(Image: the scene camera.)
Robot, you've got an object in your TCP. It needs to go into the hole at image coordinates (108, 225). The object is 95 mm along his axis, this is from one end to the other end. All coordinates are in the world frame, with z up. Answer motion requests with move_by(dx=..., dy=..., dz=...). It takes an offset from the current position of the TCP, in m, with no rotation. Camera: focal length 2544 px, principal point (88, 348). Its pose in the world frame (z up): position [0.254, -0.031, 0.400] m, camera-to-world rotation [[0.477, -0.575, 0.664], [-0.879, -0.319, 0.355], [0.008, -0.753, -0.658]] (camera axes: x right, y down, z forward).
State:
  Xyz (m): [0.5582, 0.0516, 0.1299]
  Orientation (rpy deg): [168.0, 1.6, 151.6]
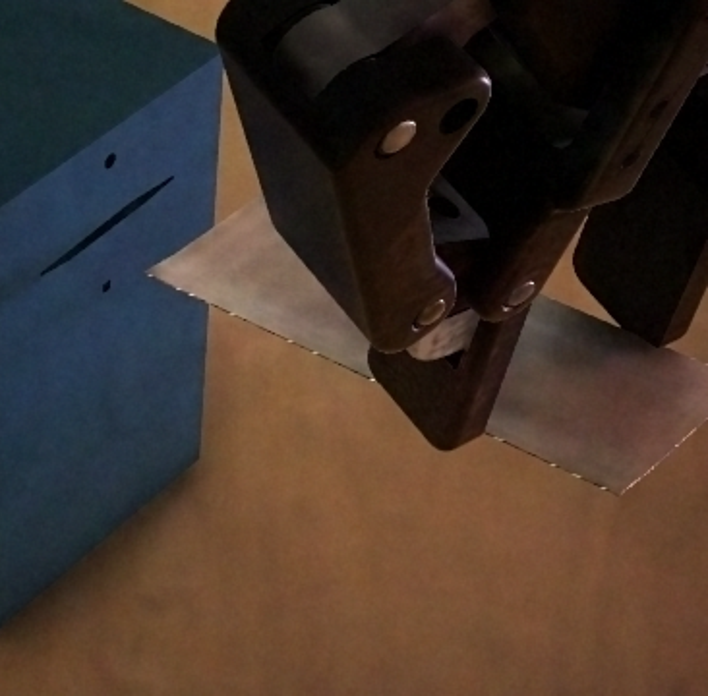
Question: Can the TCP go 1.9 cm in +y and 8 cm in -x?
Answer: move_by(dx=-0.0800, dy=0.0190, dz=0.0000)
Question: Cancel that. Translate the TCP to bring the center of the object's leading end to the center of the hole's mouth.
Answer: move_by(dx=-0.0083, dy=0.0161, dz=0.0002)
